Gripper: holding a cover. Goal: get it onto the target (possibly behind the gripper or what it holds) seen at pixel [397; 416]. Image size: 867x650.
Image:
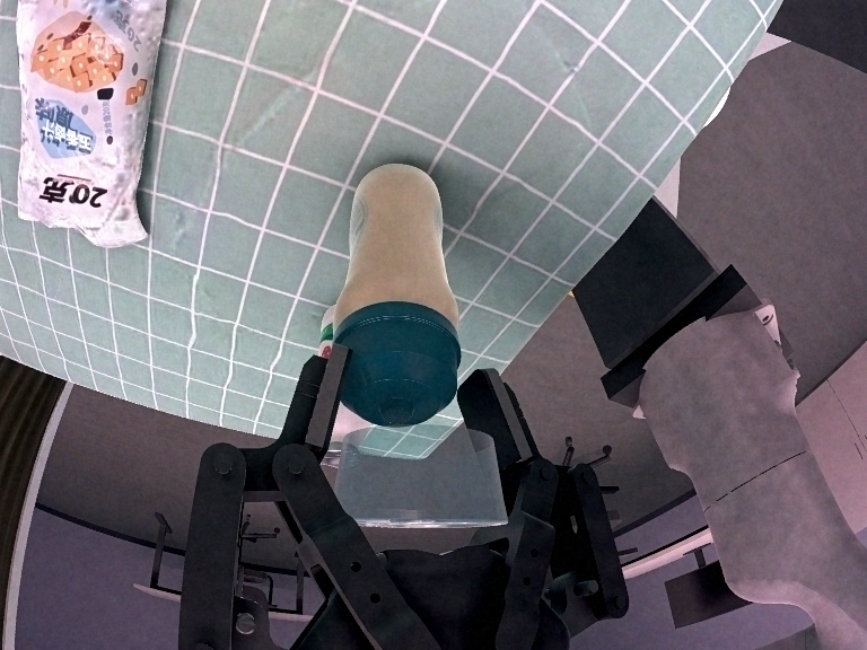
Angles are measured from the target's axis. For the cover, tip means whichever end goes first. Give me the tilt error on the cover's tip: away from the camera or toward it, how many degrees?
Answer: Toward the camera, 14.7°

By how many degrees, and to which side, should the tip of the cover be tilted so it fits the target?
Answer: 3.6° to the left

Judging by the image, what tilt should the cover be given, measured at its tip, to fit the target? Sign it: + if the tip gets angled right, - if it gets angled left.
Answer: -3.6°

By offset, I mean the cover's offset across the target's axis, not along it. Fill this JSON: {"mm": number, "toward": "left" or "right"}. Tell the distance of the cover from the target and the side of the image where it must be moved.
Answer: {"mm": 6.4, "toward": "left"}
